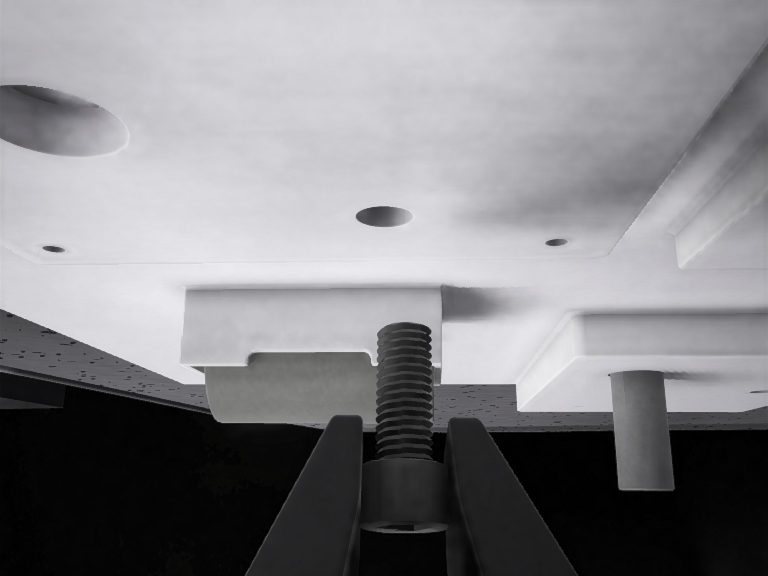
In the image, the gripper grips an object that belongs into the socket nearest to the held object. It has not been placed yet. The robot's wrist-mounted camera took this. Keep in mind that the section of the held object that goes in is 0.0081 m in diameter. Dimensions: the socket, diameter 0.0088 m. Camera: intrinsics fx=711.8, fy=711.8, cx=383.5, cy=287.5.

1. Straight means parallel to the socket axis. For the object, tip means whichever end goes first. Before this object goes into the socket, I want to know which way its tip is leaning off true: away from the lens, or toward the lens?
Away from the lens

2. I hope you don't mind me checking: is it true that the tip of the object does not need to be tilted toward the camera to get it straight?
No

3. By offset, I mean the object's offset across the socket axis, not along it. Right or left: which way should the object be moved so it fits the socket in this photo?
left

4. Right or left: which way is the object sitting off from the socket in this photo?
right

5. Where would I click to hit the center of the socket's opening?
(384, 217)

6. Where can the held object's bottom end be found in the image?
(404, 331)

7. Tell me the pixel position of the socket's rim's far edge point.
(384, 227)

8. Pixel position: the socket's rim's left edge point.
(356, 217)

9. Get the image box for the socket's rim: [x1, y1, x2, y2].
[356, 207, 412, 227]

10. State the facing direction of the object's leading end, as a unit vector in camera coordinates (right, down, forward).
[0.01, -0.91, 0.42]

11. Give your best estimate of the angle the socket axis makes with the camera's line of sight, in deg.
68.8

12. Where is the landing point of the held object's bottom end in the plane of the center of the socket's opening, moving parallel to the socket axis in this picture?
(404, 217)

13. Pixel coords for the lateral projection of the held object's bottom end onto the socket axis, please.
(383, 331)
